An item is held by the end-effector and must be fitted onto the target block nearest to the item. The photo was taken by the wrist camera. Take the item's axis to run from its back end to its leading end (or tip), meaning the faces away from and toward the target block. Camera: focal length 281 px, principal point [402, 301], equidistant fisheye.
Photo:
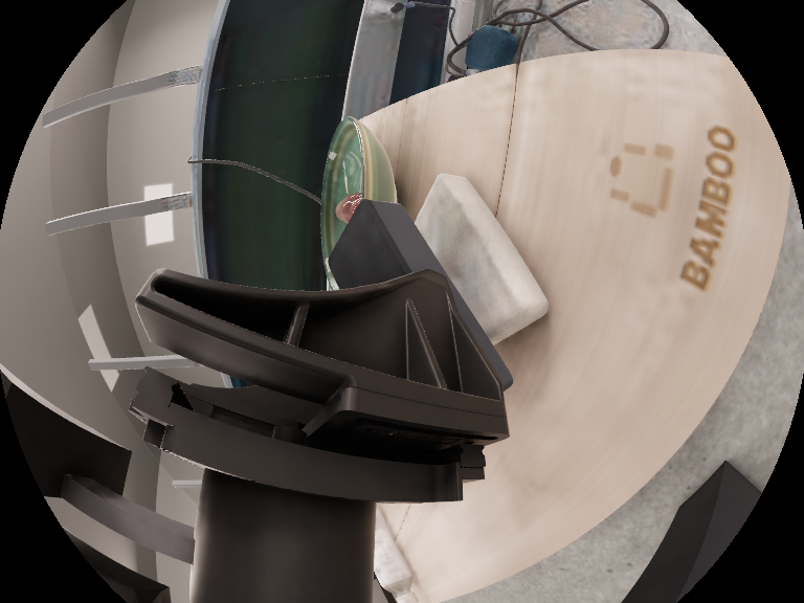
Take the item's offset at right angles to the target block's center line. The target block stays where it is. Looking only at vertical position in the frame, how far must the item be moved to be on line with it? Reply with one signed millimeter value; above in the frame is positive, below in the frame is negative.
+24 mm
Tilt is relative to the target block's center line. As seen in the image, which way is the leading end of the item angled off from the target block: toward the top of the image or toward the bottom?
top
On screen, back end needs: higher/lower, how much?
Higher, 2°
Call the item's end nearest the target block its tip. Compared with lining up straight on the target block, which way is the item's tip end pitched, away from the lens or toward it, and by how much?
Away from the lens, 16°
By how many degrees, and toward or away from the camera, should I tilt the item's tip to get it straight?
16 degrees, toward the camera.
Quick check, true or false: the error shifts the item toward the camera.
False
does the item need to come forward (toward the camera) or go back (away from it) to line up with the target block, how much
forward, 2 mm
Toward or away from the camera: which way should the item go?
Toward the camera
